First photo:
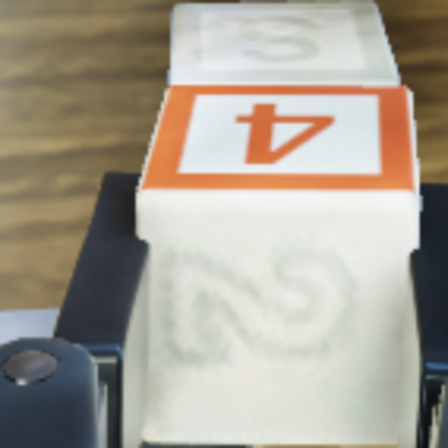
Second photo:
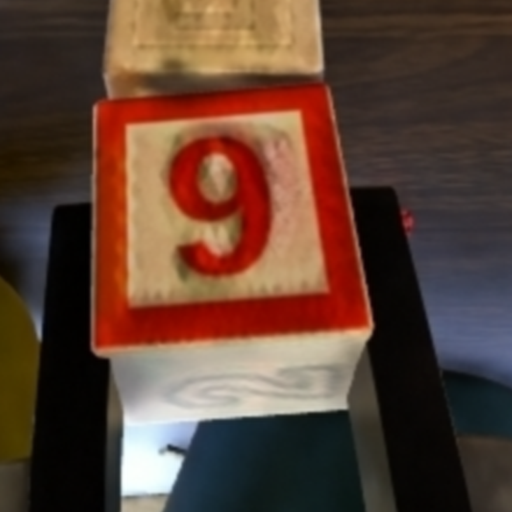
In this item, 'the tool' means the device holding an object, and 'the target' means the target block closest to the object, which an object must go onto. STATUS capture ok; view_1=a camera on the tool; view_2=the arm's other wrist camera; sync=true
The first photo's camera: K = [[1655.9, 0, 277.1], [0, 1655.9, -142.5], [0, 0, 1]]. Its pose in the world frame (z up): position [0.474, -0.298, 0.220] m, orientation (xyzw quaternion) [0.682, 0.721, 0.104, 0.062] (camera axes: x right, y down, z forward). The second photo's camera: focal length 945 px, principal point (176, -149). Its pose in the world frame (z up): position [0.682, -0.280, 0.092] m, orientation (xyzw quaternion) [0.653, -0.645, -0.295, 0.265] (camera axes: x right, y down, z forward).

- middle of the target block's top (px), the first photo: (285, 191)
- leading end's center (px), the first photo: (287, 197)
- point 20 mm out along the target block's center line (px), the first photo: (295, 267)
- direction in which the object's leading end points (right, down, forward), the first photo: [0.04, -0.24, 0.97]
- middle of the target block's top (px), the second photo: (215, 126)
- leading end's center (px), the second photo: (214, 144)
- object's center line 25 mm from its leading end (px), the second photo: (230, 341)
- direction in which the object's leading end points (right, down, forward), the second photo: [-0.05, -0.72, 0.70]
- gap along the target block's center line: 2.4 mm
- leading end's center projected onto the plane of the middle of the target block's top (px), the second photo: (214, 127)
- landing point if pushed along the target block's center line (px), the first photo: (286, 189)
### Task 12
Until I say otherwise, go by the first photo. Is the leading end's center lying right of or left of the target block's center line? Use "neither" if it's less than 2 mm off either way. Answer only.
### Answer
neither
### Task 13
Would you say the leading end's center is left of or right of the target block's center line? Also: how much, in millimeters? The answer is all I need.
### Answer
right, 0.2 mm
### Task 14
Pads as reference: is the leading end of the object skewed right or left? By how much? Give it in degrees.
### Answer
0°
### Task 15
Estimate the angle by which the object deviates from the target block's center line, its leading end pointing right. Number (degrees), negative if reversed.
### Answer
5
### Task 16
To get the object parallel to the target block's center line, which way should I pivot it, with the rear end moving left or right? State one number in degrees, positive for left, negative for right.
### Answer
-5
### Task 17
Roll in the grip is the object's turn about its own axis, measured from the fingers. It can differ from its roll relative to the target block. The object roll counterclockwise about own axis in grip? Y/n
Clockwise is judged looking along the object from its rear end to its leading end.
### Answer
yes
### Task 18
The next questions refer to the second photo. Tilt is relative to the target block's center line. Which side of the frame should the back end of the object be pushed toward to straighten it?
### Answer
Left
